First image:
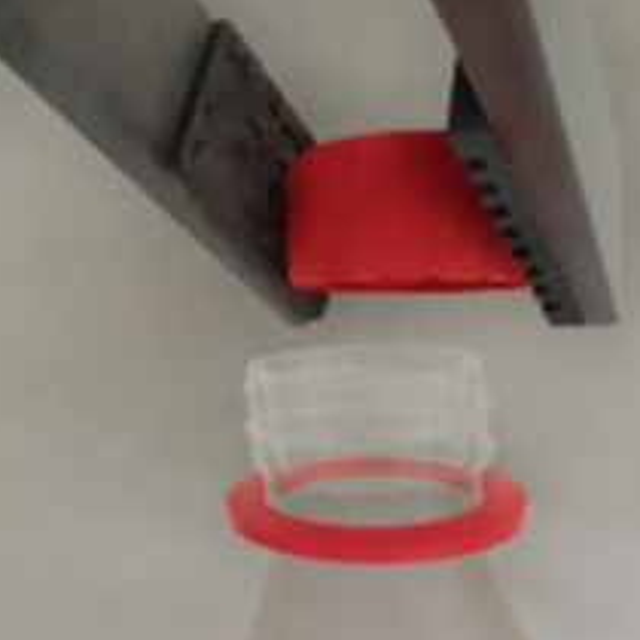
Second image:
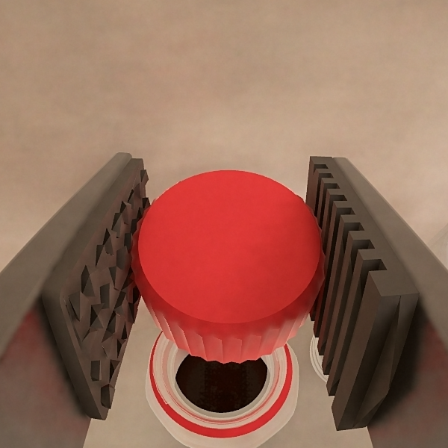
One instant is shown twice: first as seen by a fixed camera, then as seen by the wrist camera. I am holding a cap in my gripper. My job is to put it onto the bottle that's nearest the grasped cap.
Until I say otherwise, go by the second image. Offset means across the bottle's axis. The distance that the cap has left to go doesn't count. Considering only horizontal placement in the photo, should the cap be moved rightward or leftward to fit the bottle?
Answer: It should be moved leftward.
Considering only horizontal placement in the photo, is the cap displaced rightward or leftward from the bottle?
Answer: It's displaced rightward.
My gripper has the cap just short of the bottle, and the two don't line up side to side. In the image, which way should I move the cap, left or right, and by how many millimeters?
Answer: Left, 1.3 mm
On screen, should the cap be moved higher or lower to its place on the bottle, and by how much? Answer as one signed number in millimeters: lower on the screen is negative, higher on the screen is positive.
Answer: -13.9 mm
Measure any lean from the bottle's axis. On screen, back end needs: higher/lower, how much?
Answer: Lower, 9.2°
